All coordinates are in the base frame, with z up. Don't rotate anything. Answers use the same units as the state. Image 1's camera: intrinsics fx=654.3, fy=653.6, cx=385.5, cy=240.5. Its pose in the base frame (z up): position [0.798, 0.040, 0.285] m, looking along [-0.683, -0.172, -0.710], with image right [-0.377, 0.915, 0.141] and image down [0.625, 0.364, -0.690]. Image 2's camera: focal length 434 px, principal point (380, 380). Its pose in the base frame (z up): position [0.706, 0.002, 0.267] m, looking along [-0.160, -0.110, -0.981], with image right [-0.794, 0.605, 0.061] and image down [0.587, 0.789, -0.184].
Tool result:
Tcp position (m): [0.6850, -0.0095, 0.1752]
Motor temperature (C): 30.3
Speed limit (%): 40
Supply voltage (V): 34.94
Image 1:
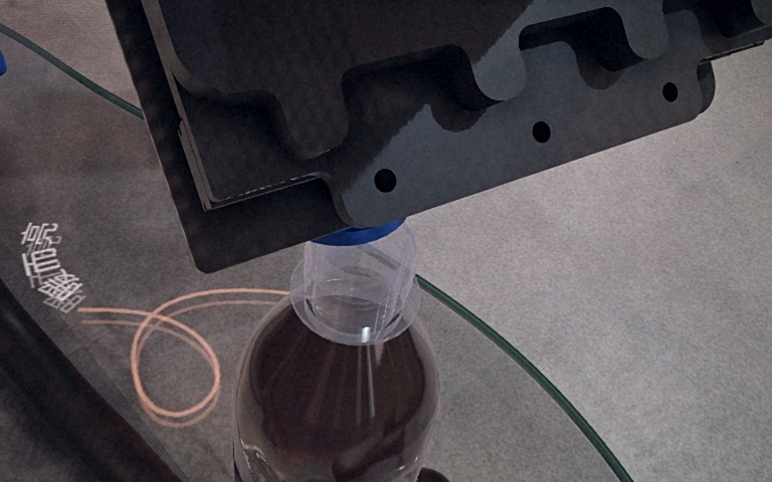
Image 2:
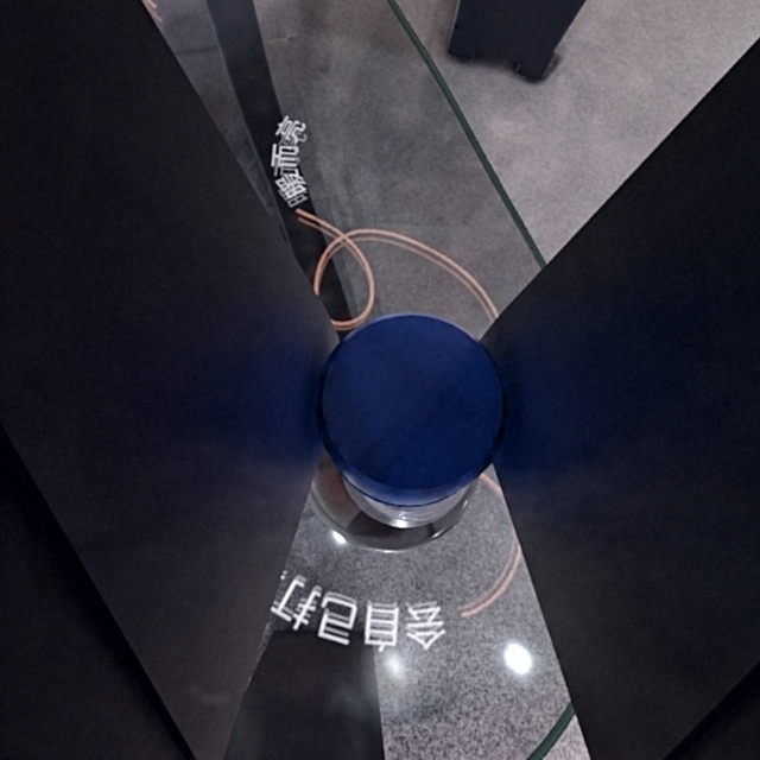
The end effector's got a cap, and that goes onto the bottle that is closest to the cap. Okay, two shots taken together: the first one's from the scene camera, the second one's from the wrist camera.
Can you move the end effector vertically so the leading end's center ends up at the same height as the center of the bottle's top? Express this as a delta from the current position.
[0.0000, 0.0000, -0.0088]
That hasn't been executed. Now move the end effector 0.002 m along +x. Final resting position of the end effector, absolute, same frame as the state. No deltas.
[0.6870, -0.0095, 0.1752]
